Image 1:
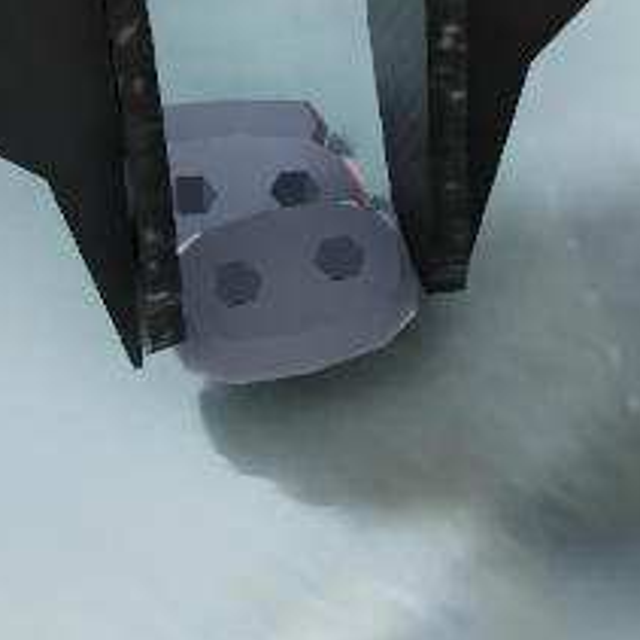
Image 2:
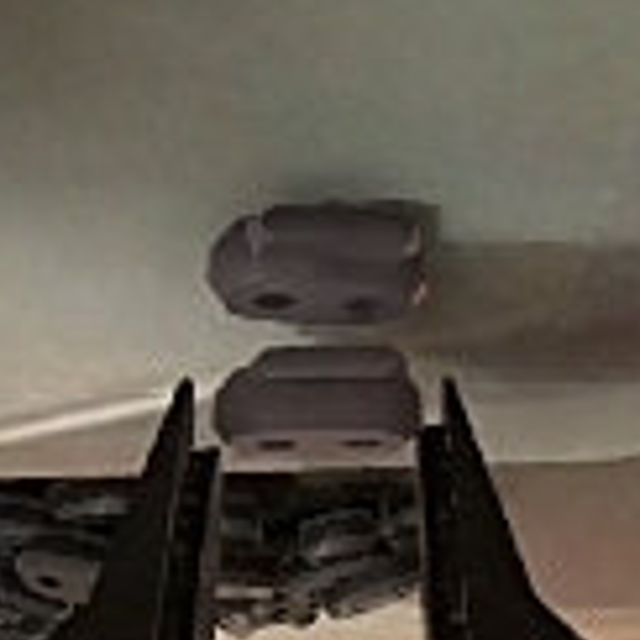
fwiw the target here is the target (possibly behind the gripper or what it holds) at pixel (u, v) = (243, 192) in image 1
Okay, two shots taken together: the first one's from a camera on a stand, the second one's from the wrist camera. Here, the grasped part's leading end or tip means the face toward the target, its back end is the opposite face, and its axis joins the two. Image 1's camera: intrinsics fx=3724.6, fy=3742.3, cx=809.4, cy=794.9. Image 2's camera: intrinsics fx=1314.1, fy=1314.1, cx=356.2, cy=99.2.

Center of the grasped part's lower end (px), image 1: (286, 312)
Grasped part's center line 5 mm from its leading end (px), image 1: (287, 283)
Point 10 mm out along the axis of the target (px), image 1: (244, 126)
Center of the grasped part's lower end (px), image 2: (317, 377)
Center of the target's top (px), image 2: (318, 303)
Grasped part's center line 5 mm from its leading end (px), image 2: (317, 423)
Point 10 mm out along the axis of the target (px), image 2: (320, 401)
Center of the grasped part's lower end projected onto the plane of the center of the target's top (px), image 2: (317, 352)
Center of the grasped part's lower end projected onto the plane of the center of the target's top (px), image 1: (285, 330)
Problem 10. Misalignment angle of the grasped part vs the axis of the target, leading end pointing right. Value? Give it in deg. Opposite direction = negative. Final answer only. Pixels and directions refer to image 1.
0
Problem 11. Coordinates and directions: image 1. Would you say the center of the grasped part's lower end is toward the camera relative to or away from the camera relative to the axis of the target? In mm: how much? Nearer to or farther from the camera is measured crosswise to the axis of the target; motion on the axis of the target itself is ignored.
Toward, 13.7 mm
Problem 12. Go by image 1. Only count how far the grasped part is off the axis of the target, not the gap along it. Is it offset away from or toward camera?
Toward
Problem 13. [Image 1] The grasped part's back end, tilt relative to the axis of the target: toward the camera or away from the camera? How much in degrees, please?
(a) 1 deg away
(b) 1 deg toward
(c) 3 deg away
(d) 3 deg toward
d
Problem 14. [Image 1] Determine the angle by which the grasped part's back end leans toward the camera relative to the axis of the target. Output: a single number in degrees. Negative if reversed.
3
